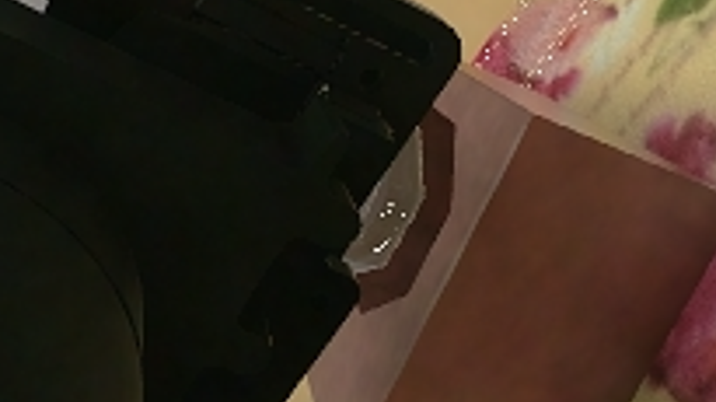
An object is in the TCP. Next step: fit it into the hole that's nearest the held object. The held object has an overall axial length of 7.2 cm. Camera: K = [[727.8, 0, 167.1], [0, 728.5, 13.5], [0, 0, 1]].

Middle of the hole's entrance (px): (394, 203)
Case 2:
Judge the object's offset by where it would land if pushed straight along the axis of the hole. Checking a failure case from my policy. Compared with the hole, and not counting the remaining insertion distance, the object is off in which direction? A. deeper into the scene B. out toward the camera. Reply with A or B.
A
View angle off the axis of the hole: 66.0 degrees
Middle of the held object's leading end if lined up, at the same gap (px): (371, 193)
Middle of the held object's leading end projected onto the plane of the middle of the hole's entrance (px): (382, 196)
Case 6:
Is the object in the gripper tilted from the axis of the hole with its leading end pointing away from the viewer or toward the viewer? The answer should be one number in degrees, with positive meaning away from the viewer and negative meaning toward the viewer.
16.0
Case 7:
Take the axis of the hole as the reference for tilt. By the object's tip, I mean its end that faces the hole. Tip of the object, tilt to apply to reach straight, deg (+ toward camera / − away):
16.0°
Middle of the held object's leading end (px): (360, 187)
